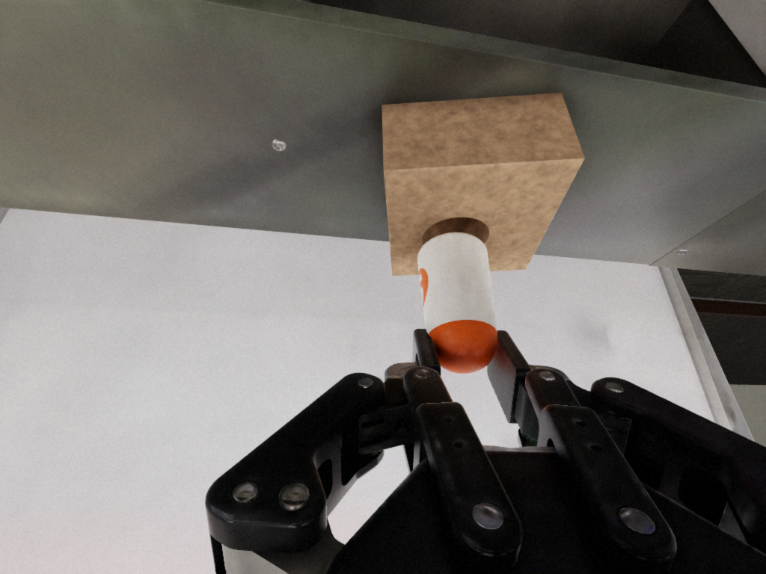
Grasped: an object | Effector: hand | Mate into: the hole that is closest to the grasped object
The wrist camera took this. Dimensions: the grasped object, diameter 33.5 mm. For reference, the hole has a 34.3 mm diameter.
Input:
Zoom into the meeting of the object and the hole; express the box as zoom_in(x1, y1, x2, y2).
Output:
zoom_in(320, 140, 570, 390)
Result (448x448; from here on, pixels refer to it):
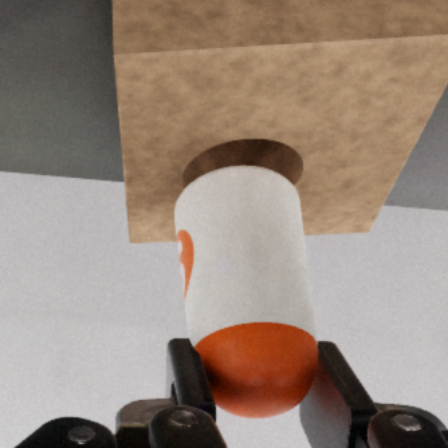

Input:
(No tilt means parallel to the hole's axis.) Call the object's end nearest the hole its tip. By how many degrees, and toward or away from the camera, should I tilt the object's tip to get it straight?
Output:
9 degrees, toward the camera.

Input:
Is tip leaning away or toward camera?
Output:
away

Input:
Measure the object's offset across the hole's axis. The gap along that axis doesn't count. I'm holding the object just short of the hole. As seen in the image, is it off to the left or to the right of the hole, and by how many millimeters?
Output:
To the left, 3 mm

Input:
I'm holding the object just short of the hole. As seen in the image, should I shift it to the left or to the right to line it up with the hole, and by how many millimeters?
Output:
To the right, 3 mm

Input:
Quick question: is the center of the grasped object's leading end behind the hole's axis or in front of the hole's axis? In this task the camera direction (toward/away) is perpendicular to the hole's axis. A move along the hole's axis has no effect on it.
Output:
In front

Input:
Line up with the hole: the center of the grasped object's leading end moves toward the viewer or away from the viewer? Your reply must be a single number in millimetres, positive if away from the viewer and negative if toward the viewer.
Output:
6

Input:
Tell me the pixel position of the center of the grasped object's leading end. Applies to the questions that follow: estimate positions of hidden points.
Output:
(235, 203)

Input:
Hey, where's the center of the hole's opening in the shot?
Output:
(242, 175)

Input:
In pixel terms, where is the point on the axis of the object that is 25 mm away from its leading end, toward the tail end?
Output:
(244, 278)

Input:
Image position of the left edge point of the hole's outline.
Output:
(182, 184)

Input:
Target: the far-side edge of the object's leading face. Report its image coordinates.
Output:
(240, 239)

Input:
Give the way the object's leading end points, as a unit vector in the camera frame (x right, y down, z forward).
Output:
[0.01, -0.81, 0.59]

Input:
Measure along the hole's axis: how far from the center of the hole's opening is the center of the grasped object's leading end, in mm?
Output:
13 mm

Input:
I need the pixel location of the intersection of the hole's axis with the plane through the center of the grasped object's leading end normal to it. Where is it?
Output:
(246, 213)

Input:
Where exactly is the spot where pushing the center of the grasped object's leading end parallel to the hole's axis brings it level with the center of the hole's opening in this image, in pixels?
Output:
(230, 165)
